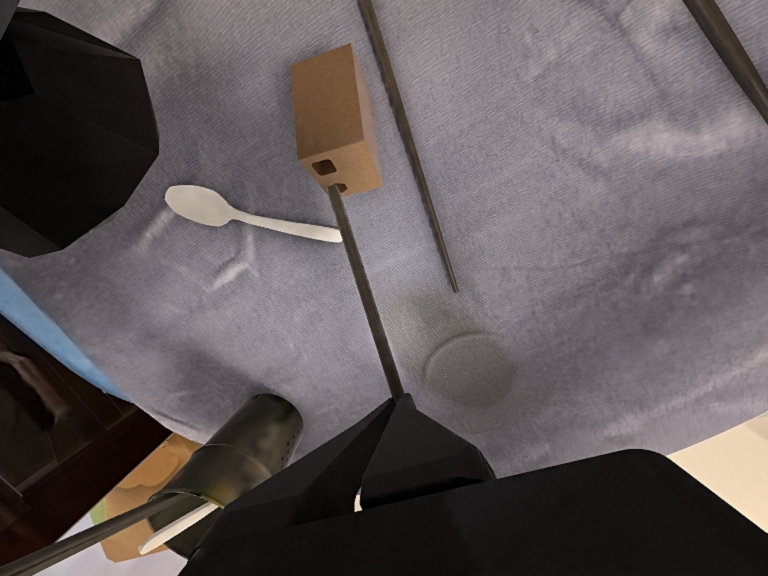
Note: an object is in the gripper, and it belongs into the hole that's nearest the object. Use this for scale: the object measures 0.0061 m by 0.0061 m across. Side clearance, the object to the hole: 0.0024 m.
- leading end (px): (332, 186)
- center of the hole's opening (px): (324, 167)
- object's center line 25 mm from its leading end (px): (345, 228)
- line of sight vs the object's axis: 55°
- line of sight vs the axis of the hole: 53°
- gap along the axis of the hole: 9.0 mm
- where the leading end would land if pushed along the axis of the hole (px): (330, 172)
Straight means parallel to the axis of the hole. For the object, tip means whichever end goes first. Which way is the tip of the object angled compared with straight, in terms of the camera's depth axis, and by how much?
Away from the camera, 2°
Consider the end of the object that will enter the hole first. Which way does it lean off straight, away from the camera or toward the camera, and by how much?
Away from the camera, 2°
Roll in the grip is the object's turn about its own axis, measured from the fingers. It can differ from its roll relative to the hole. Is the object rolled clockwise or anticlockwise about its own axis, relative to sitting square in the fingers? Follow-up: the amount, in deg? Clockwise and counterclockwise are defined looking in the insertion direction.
Unclear from this view: probably between 27° clockwise and 3° anticlockwise. A closer look or another angle would help.
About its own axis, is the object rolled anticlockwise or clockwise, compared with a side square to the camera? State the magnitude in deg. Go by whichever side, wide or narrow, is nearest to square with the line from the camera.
Unclear from this view: probably between 2° clockwise and 28° anticlockwise. I'd look again from closer, or from another side.
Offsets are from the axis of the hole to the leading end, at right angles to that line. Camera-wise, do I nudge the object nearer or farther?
nearer
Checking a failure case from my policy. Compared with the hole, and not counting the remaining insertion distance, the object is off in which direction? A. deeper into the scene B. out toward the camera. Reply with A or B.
A
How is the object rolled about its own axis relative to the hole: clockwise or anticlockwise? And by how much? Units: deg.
Can't tell exactly from this view: probably between 17° clockwise and 13° anticlockwise. A closer look or another angle would help.
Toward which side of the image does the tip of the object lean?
Left
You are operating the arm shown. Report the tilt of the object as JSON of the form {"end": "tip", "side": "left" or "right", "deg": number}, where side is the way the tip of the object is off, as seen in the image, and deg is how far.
{"end": "tip", "side": "left", "deg": 10}
